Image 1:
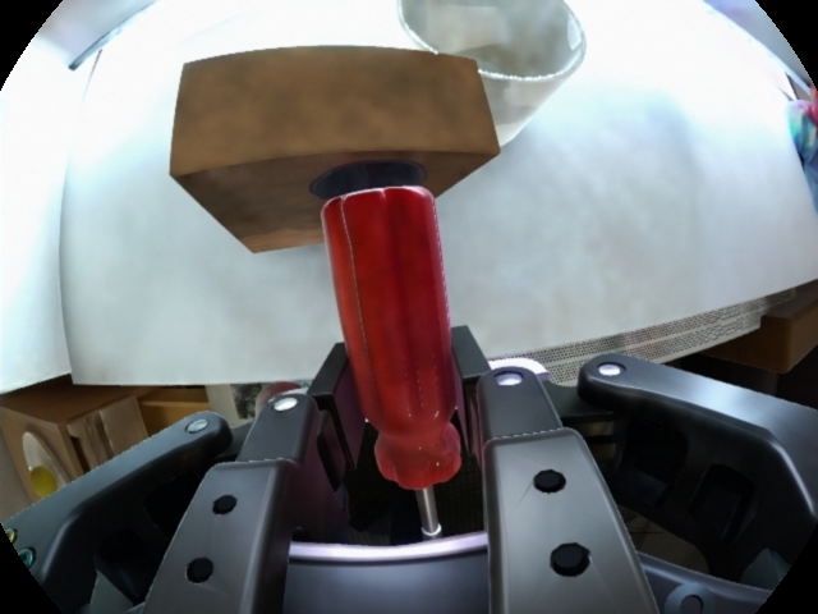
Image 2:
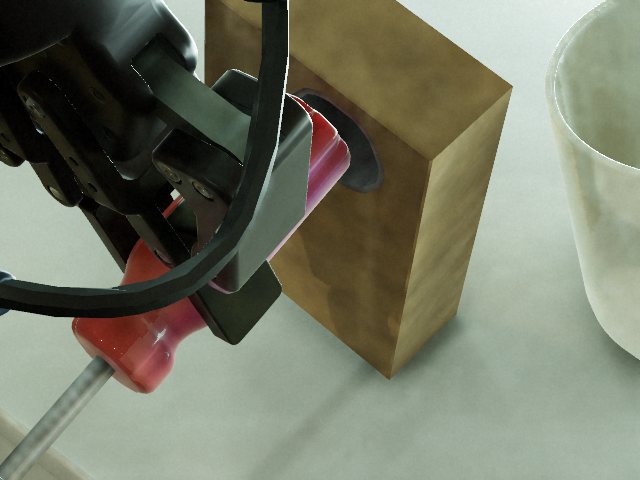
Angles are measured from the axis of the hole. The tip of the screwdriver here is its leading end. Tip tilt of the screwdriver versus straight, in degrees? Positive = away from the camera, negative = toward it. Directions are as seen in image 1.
-11°

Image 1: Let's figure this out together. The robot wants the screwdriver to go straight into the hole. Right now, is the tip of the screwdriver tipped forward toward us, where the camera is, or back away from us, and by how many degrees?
Forward toward us, 11 degrees.

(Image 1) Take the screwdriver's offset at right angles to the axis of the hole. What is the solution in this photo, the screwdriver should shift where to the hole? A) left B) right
A

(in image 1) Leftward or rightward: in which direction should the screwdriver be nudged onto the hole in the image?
Leftward

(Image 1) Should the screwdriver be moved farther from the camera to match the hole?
Yes
